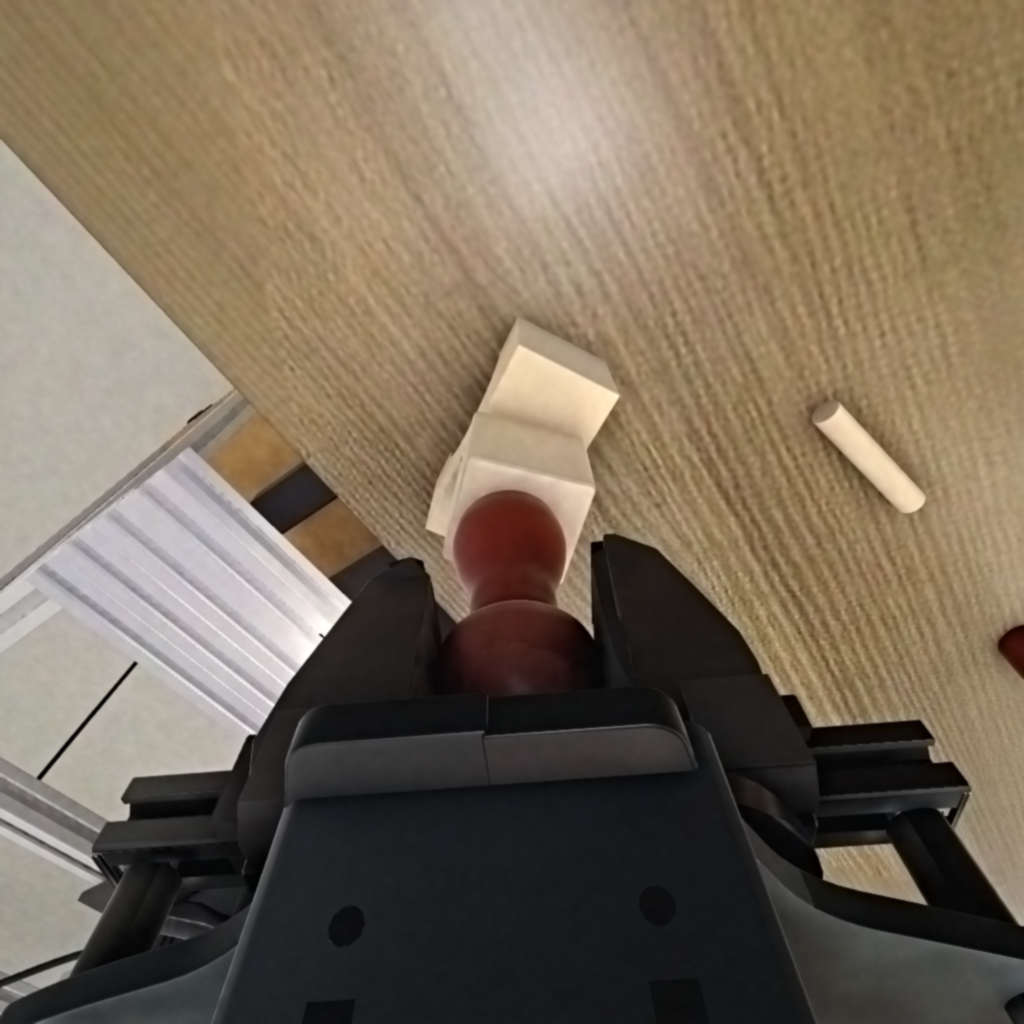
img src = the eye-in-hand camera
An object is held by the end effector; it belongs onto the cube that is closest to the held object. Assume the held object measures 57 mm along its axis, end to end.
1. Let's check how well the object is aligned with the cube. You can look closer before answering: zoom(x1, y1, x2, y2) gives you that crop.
zoom(260, 380, 640, 760)
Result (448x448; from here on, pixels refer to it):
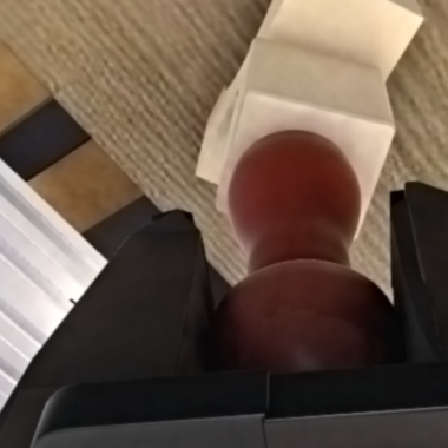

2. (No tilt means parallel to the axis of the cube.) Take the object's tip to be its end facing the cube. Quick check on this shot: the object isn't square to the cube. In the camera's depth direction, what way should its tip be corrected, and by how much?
Toward the camera, 3°

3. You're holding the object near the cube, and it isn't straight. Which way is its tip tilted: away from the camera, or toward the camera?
away

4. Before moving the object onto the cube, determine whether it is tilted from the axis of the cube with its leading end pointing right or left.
left

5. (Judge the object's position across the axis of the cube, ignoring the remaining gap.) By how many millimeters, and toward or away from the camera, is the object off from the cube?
1.0 mm away from the camera.

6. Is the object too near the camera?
No
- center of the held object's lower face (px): (292, 182)
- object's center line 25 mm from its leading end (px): (298, 258)
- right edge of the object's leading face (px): (354, 181)
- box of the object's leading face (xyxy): [231, 127, 354, 234]
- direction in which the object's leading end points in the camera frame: [-0.04, -0.46, 0.88]
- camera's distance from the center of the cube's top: 14.1 cm
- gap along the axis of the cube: 2.3 mm
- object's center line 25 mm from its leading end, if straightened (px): (291, 265)
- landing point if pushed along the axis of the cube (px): (293, 176)
